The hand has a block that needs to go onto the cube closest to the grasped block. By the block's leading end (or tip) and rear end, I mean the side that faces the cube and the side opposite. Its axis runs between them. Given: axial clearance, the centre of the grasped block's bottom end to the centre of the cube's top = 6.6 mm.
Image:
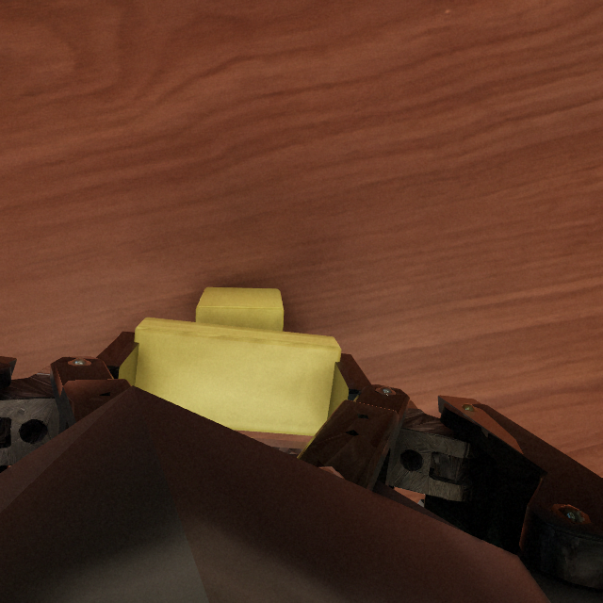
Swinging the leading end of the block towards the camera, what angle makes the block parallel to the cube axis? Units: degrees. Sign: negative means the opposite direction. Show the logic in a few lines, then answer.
Leading end at (236, 369)
10 mm back along its center line: (236, 379)
If it were straight, that would be at (235, 381)
The difference has a component of 1.9 px closer to the camera
At about 3.1 px/mm, that's 1.9 / 3.1 = 0.6 mm
Its rear end leans asin(0.6 / 10) = 3° that way, so its leading end points farther from the camera
Final answer: 3

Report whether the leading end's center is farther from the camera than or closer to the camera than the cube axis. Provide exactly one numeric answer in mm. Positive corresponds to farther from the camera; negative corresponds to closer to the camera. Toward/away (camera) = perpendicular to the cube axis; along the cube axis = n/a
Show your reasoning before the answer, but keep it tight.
Leading end at (236, 369), cube at (238, 348)
Gap along the axis ≈ 6.6 mm
Pushed straight on, it lands at (237, 362)
Its miss has a component of 14.2 px farther from the camera
Scale that way ≈ 2.86 px/mm
Offset = 14.2 / 2.86 = 5.0 mm
Final answer: 5.0

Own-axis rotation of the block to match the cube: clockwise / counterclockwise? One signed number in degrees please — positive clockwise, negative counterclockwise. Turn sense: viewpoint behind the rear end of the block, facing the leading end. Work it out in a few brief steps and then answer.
Across its leading end, its midline runs from (140, 360) to (329, 378)
Matched to the cube, that would run from (140, 369) to (329, 370)
So it's rolled about 5° clockwise
Final answer: -5

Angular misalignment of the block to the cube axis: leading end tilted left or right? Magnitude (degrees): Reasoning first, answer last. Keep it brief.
Leading end at (236, 369)
10 mm back along its center line: (236, 379)
If it were straight, that would be at (235, 381)
The difference has a component of 0.2 px right
At about 3.32 px/mm, that's 0.2 / 3.32 = 0.1 mm
Its rear end leans asin(0.1 / 10) = 1° that way, so its leading end points left
Final answer: Left, 1°

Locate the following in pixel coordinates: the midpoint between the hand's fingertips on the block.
(236, 370)

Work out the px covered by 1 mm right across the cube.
3.0

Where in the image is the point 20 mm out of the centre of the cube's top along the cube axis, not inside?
(236, 370)

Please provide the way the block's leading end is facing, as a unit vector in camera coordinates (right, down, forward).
[-0.10, -0.17, 0.98]
